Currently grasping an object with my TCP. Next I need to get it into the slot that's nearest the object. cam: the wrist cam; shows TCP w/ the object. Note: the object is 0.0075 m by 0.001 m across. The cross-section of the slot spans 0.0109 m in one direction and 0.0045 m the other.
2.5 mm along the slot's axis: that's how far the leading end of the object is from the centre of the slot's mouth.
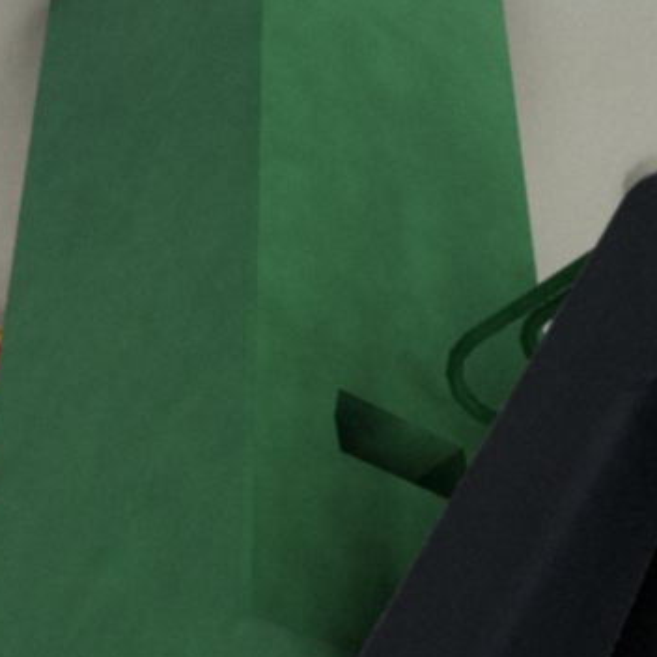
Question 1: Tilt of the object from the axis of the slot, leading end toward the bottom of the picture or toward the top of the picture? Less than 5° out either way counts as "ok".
ok
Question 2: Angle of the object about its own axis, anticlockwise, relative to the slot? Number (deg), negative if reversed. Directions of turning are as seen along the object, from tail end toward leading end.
-27
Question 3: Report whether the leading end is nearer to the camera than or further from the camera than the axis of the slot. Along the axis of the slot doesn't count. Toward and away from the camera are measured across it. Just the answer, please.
Further
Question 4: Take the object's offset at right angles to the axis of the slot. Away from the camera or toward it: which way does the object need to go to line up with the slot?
toward
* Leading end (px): (461, 406)
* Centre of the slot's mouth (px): (404, 449)
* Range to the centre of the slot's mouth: 10.7 cm
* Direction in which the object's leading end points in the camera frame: [-0.78, 0.52, 0.34]
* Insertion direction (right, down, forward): [-0.76, 0.53, 0.38]
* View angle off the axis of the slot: 54°
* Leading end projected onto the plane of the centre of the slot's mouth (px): (432, 425)
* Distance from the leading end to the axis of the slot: 3.8 mm
